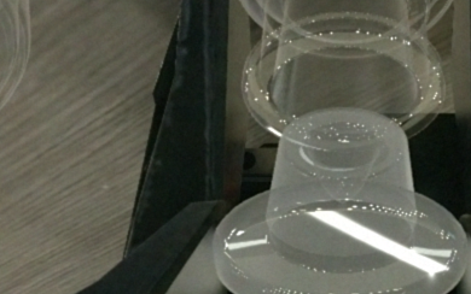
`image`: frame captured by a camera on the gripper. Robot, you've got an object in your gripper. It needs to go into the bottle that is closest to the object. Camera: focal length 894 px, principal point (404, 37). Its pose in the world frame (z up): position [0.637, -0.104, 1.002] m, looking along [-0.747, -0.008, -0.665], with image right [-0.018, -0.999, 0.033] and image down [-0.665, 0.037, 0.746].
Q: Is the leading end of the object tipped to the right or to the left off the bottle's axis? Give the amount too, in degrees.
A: 0.5 degrees right

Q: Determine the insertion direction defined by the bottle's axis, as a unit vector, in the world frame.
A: [0.00, 0.00, -1.00]

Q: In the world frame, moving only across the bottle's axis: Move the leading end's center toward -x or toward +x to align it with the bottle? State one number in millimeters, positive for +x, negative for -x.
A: 8.3

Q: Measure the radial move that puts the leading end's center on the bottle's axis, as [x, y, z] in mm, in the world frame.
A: [8.3, -0.6, 0.0]

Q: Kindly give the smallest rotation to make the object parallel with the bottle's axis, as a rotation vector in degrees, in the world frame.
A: [1, 0, 0]

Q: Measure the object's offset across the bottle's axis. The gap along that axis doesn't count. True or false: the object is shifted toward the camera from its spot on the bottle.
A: False

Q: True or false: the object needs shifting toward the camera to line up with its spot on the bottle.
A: True

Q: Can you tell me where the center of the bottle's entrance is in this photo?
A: (344, 97)

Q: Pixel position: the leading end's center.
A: (343, 145)

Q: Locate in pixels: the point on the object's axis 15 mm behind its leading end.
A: (341, 225)

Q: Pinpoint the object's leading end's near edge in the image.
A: (344, 106)

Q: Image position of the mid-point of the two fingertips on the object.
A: (341, 198)

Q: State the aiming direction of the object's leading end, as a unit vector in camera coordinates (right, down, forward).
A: [-0.02, -0.74, 0.67]

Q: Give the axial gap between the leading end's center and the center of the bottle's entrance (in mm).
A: 3.8

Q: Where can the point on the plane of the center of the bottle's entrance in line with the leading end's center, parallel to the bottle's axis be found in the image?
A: (344, 127)
